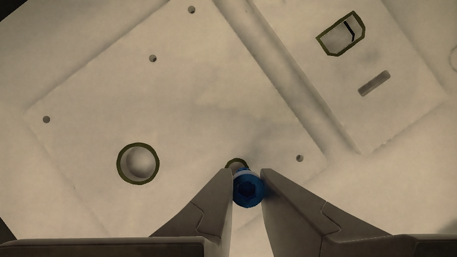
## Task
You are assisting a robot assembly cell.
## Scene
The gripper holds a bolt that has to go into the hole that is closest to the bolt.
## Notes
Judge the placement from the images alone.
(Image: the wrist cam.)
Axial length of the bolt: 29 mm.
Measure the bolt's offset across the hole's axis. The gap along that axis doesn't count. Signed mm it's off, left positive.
-3.5 mm
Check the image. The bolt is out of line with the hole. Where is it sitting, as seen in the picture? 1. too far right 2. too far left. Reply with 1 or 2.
1
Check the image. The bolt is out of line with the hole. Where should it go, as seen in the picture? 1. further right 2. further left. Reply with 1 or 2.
2
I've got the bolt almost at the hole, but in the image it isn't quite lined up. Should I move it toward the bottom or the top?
top
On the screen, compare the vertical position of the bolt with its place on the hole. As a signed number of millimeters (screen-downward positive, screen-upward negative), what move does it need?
-1.0 mm
